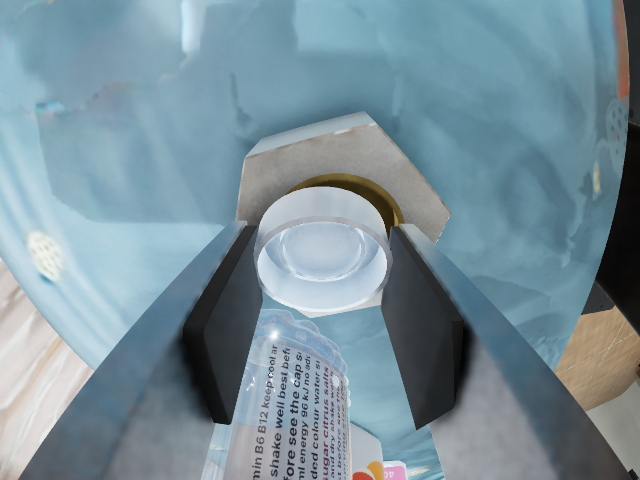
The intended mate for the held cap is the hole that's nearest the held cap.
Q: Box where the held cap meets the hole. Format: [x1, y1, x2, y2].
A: [200, 110, 440, 350]
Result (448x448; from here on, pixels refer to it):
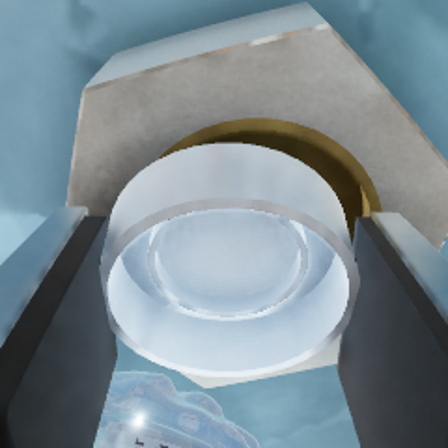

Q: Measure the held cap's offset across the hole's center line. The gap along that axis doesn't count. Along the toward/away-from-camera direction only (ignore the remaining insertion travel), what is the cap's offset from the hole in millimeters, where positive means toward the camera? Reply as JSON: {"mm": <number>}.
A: {"mm": 3.5}

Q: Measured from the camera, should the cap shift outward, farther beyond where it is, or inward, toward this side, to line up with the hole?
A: Outward

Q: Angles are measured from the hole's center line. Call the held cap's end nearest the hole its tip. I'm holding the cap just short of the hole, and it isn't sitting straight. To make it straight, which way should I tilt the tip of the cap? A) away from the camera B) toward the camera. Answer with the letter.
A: A

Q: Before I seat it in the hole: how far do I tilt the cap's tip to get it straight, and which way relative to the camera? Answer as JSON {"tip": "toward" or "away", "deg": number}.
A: {"tip": "away", "deg": 10.5}

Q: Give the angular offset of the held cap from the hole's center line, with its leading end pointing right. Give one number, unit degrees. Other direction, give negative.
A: -0.8

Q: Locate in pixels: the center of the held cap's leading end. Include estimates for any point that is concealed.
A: [227, 240]

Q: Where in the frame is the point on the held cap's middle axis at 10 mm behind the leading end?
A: [228, 291]

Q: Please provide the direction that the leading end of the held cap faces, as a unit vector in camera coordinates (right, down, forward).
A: [0.00, -0.67, 0.74]

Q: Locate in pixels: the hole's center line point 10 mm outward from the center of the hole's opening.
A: [258, 278]

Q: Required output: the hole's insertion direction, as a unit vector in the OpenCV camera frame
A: [0.02, -0.53, 0.85]

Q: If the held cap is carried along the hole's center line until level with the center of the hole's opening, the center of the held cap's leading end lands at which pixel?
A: [228, 222]

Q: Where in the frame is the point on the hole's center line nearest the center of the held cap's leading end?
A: [257, 260]
